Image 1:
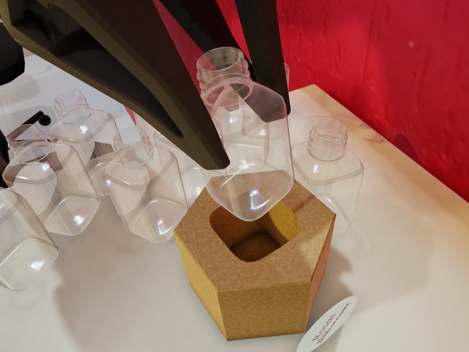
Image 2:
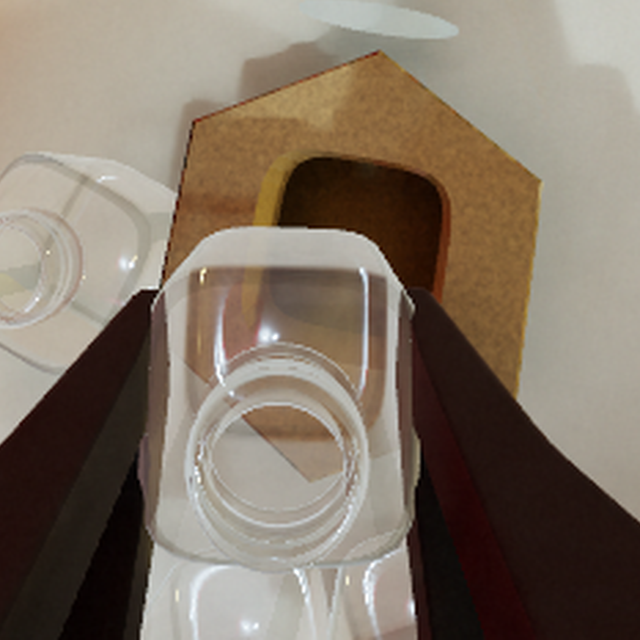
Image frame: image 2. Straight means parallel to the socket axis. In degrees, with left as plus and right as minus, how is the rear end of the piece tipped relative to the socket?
-6°

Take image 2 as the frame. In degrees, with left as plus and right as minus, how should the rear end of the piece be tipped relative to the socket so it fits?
+6°

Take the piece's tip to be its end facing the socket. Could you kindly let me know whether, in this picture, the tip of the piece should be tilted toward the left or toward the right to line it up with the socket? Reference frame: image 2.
The tip should be tilted toward the right.

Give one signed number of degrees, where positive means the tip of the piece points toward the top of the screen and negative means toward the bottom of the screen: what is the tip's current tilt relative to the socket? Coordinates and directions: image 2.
4

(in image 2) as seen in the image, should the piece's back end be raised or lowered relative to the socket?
it should be raised.

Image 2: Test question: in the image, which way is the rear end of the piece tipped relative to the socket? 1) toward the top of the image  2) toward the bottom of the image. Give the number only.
2

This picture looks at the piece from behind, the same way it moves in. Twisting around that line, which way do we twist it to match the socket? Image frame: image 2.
Clockwise.

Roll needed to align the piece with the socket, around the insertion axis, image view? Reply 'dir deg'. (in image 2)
cw 8

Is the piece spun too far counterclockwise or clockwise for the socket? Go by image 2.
Counterclockwise

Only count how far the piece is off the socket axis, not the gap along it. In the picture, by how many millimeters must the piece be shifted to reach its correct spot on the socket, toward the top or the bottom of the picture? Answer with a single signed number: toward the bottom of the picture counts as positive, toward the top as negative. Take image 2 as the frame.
-9.8 mm

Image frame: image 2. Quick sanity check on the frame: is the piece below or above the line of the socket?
Below

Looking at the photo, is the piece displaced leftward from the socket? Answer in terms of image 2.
Yes
